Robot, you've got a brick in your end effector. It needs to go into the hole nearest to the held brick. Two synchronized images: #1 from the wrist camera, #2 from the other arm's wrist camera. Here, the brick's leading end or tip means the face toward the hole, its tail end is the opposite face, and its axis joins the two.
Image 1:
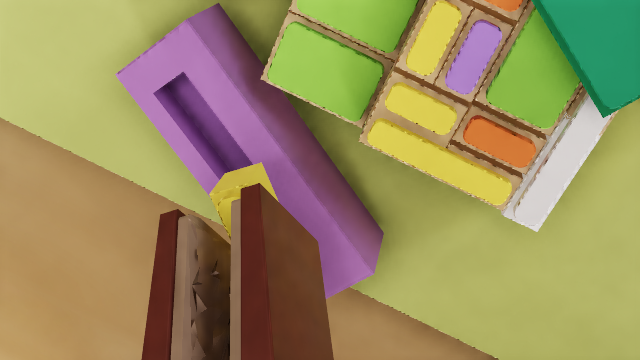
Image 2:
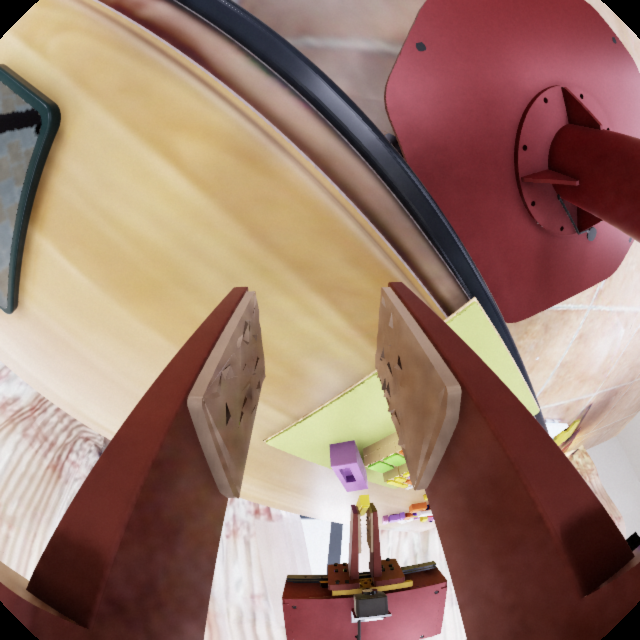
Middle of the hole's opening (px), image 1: (215, 144)
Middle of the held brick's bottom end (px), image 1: (274, 239)
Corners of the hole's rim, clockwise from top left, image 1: (152, 93), (183, 71), (275, 194), (245, 213)
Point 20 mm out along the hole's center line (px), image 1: (181, 180)
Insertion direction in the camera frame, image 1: [0.19, -0.39, 0.90]
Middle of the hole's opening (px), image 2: (347, 475)
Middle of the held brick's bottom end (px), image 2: (362, 500)
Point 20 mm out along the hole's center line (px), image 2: (349, 497)
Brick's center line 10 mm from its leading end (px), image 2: (363, 510)
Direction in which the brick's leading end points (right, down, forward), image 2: [-0.03, -0.62, 0.79]
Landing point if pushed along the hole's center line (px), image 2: (359, 482)
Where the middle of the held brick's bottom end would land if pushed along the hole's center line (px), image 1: (295, 201)
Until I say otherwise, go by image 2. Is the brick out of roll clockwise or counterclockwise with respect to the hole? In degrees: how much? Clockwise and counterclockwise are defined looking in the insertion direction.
Clockwise, 15°
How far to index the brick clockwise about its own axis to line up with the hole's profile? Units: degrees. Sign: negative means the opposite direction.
-15
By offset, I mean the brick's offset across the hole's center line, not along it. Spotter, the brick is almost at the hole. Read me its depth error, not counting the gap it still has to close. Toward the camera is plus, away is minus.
-18.8 mm
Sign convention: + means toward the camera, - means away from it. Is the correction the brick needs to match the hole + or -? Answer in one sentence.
The correction is +.
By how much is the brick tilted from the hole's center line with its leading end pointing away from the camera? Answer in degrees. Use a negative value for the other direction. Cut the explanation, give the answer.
-1
